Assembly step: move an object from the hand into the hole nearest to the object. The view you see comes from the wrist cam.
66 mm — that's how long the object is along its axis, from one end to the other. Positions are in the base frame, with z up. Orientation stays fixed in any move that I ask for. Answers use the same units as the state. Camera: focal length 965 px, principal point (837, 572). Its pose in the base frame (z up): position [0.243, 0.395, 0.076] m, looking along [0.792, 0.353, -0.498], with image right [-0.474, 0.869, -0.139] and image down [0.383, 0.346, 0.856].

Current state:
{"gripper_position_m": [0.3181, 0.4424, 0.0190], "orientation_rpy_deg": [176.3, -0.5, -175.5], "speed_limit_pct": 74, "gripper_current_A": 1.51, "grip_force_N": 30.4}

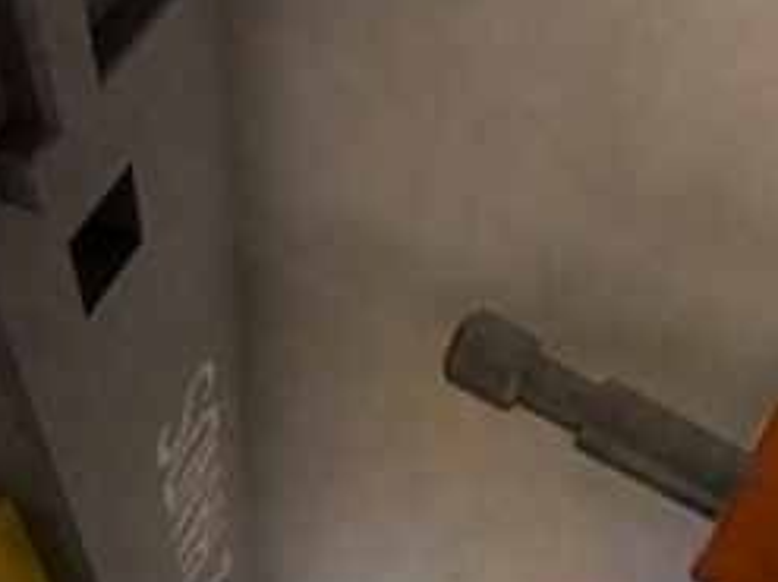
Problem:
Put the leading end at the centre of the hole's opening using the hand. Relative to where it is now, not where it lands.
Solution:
[-0.0015, -0.0264, 0.0057]
